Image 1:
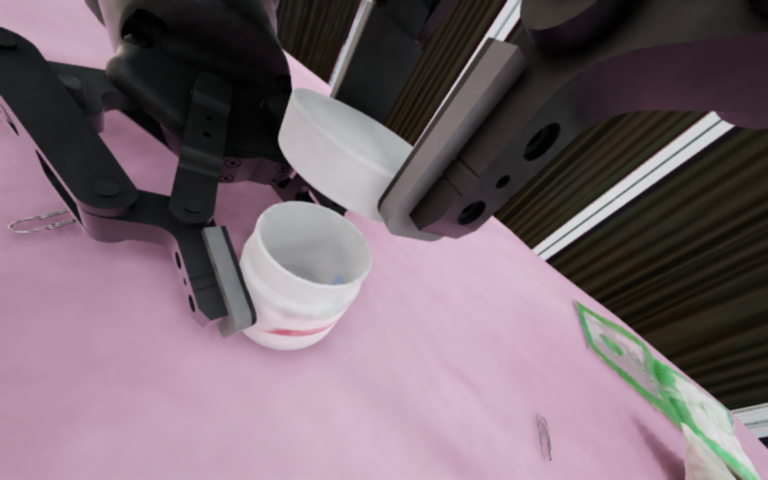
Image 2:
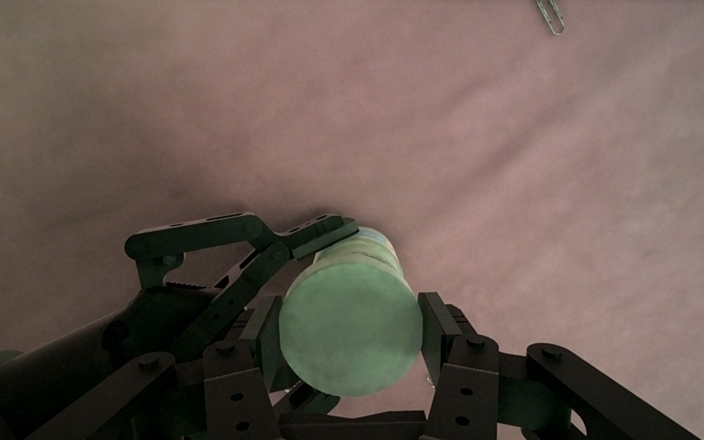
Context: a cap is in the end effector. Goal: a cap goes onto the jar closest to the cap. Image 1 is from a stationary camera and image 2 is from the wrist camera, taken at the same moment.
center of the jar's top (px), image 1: (322, 238)
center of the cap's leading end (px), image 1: (362, 174)
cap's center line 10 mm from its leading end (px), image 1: (376, 148)
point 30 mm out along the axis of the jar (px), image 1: (354, 174)
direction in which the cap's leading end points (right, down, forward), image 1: [-0.51, 0.69, 0.52]
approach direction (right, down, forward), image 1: [-0.50, 0.68, 0.53]
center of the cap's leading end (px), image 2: (349, 317)
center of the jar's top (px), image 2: (356, 296)
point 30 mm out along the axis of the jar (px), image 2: (358, 327)
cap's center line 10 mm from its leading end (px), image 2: (349, 329)
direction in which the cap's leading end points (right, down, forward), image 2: [0.00, -0.21, 0.98]
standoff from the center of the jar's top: 29 mm
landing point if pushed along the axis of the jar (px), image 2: (349, 288)
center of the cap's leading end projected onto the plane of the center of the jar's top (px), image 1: (330, 233)

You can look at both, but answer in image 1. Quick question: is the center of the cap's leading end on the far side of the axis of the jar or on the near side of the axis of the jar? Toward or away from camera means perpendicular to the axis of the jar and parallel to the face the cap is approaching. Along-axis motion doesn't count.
far side

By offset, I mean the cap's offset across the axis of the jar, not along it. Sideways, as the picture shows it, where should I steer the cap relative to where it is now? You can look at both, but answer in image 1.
Further left

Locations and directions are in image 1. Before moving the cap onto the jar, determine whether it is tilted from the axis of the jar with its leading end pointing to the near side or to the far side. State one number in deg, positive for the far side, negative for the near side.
-1

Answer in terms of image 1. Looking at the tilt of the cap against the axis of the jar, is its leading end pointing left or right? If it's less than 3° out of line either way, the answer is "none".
none

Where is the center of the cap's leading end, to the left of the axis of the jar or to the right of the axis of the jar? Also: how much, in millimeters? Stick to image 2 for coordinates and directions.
left, 3 mm

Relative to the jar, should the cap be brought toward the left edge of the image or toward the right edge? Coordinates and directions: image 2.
It should be brought toward the right edge.

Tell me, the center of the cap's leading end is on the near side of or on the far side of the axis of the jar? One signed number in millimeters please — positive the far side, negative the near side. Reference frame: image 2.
-4

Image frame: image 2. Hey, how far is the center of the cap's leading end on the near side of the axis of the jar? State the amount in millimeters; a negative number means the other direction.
4
